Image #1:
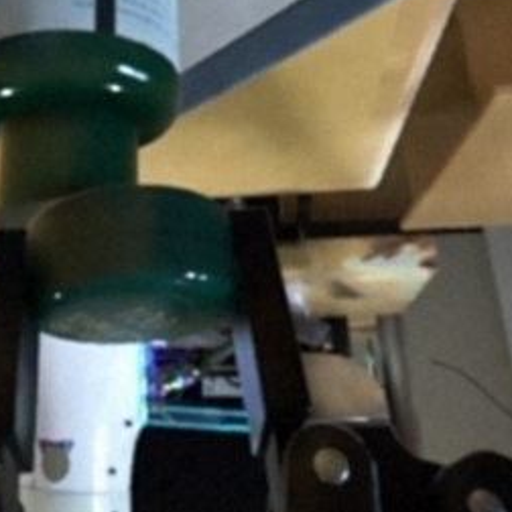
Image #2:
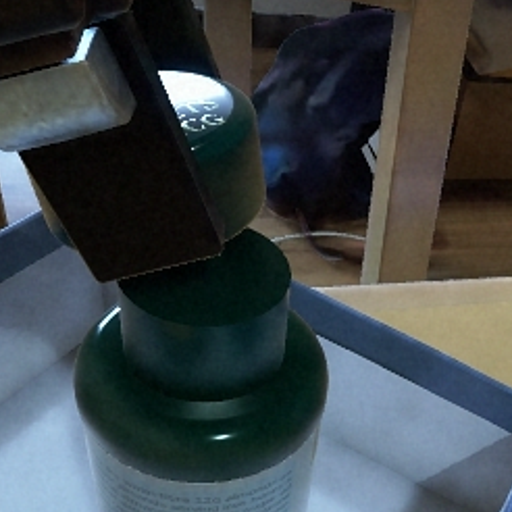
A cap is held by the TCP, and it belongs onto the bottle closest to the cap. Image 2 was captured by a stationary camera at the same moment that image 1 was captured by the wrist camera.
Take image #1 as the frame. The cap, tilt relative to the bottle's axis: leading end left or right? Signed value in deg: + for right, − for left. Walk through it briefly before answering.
Leading end at (127, 228)
10 mm back along its center line: (131, 277)
If it were straight, that would be at (127, 279)
The difference has a component of 3.1 px right
At about 5.26 px/mm, that's 3.1 / 5.26 = 0.6 mm
Its rear end leans asin(0.6 / 10) = 3° that way, so its leading end points left
=> -3
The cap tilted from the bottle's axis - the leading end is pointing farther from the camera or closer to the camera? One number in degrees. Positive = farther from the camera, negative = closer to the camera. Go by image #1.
10
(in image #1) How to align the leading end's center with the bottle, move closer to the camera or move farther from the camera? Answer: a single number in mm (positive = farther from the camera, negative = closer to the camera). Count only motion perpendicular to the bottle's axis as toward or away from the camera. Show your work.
Image #1: leading end at (127, 228), bottle at (66, 219)
Image #2: leading end at (160, 203), bottle at (205, 268)
Let g be the gap along the axis, d the offset away from image #1's camera, and s the offset to the right in image #1
s ≈ 12.5 mm
In image #1 it looks 1.5 mm out along the axis: 0.97 g + 0.23 d - 0.01 s = 1.5
In image #2 it looks -8.1 mm across the axis (right is positive): 0.99 d + 0.13 s = -8.1
Solving: g = 4.0 mm, d = -9.8 mm
=> 9.8
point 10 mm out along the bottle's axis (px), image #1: (65, 266)
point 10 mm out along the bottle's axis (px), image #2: (205, 223)
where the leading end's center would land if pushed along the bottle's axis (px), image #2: (161, 221)
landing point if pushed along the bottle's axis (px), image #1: (127, 208)
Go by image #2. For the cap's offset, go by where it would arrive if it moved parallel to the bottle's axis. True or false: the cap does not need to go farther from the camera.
True
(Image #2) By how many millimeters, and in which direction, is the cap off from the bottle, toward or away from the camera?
14.0 mm away from the camera
